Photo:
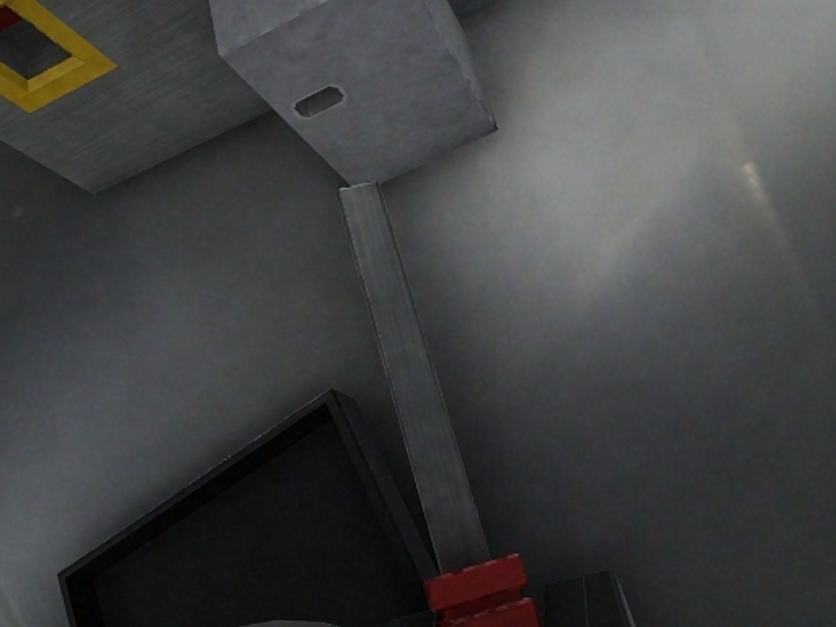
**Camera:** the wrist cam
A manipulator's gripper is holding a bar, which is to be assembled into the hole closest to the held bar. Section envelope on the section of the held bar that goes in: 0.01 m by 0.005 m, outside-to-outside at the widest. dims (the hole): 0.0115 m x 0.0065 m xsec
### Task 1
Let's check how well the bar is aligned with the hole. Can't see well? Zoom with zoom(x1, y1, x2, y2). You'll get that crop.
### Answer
zoom(230, 70, 530, 370)
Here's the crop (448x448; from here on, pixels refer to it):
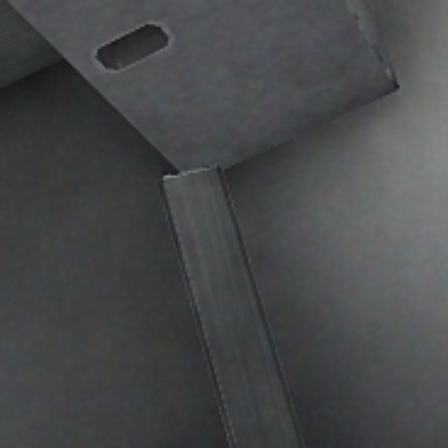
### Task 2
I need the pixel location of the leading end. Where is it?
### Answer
[189, 174]
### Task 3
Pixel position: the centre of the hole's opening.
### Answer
[132, 47]
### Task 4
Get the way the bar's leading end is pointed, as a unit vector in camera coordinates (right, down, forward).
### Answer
[-0.27, -0.91, 0.30]
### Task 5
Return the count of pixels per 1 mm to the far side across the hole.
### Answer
4.2
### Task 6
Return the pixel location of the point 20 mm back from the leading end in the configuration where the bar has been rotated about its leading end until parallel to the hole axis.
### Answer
[217, 286]
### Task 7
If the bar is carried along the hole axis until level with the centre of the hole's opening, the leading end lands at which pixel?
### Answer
[158, 52]
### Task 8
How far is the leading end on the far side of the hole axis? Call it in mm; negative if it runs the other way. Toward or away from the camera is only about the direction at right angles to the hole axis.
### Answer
3
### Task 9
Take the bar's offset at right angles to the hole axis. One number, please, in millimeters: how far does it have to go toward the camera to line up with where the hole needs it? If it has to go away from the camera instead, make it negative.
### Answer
+3 mm
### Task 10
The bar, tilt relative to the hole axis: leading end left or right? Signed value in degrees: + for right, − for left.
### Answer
-2
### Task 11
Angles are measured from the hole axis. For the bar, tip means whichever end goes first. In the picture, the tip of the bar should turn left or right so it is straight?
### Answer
right
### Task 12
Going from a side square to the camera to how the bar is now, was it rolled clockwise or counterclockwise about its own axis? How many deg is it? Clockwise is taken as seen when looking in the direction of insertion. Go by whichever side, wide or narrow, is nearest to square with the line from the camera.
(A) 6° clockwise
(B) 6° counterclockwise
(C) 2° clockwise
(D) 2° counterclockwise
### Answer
A
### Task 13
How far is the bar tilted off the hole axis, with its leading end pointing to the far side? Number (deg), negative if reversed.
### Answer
-7
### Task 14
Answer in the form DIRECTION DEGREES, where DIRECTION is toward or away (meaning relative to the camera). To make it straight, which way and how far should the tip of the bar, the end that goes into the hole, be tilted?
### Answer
away 7
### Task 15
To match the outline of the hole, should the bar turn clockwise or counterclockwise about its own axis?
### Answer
Counterclockwise
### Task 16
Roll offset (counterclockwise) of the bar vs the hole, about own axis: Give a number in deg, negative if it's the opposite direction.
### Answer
-23
